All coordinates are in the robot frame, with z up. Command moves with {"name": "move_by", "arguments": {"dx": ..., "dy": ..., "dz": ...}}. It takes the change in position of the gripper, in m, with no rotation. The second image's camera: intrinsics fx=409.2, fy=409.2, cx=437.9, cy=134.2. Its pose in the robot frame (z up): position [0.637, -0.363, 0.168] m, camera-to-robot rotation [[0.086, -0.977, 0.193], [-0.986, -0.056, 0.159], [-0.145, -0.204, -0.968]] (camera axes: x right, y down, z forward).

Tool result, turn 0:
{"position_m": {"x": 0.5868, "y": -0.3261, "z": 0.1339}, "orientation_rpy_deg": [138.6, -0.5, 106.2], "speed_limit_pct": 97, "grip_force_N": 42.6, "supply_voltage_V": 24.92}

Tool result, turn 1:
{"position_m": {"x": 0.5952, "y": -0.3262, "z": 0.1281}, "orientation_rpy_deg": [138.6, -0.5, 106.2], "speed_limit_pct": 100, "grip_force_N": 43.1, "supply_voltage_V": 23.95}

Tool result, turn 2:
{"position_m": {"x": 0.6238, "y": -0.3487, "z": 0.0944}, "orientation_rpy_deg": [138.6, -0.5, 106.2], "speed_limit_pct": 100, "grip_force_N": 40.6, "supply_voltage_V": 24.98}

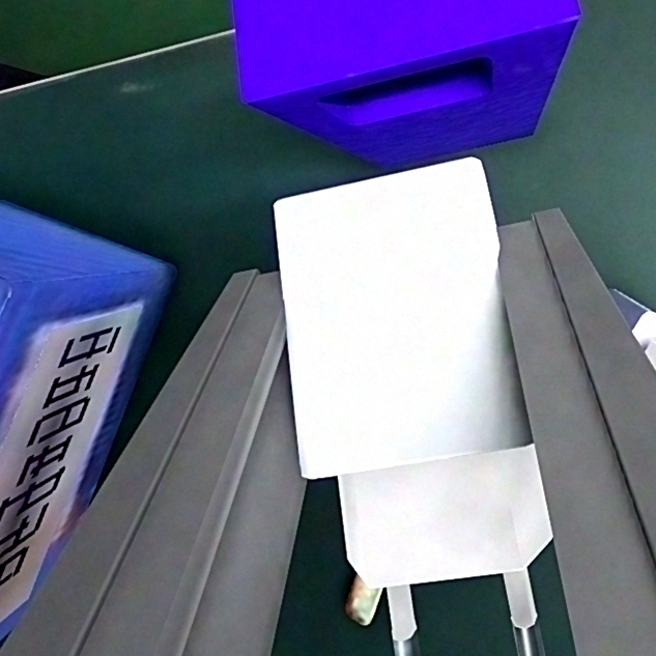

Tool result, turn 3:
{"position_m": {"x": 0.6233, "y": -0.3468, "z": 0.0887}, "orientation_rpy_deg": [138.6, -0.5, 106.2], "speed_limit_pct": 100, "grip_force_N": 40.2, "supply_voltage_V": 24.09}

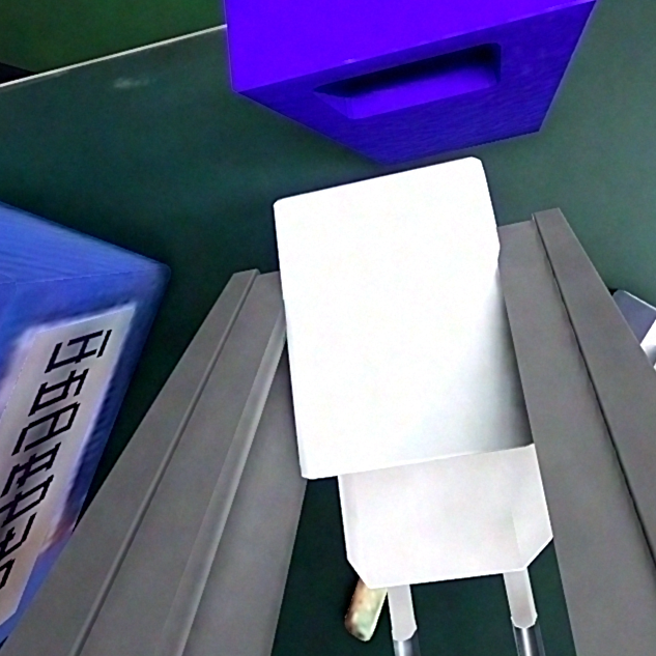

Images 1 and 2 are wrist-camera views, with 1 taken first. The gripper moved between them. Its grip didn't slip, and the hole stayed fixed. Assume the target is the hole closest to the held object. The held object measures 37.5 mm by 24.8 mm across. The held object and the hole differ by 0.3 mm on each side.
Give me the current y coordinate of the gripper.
-0.3468

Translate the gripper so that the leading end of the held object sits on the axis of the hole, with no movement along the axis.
{"name": "move_by", "arguments": {"dx": 0.0024, "dy": -0.0080, "dz": -0.0045}}
